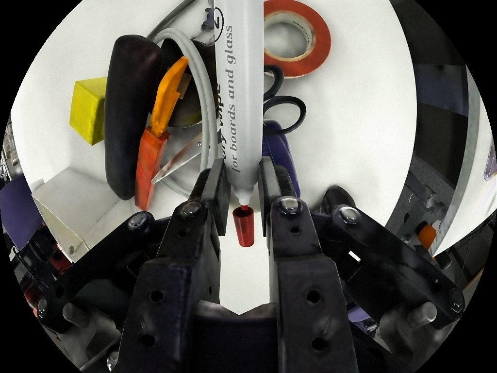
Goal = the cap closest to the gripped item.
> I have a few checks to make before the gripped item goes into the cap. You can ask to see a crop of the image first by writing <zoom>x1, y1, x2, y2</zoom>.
<zoom>210, 160, 310, 260</zoom>
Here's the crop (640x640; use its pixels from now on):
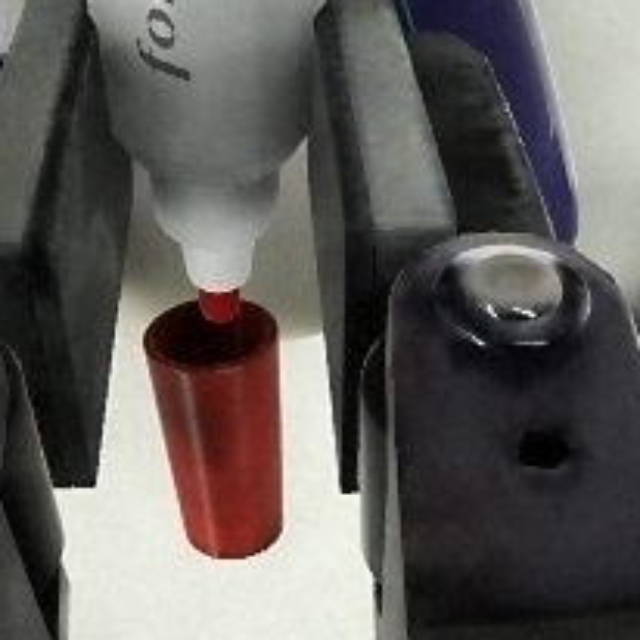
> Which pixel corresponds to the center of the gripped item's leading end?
(220, 314)
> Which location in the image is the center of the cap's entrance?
(210, 331)
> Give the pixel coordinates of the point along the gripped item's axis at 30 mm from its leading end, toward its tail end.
(210, 63)
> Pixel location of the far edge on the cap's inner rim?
(207, 301)
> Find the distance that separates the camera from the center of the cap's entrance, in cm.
11.9 cm
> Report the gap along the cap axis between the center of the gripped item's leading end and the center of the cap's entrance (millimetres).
6.7 mm
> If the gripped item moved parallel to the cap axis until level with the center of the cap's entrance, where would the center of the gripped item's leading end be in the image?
(226, 369)
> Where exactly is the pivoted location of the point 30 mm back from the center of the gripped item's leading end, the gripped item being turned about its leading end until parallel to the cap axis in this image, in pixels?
(188, 24)
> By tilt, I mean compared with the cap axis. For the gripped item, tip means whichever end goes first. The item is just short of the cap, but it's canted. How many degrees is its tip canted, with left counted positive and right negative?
+3°
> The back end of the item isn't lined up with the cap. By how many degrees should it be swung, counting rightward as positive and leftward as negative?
-3°
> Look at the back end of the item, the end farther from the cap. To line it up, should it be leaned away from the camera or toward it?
Away
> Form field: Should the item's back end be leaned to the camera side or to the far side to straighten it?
The back end should be leaned 15° to the far side.
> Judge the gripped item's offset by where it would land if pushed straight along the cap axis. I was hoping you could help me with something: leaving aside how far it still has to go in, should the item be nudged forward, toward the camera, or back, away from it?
back
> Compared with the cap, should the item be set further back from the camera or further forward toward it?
Further back
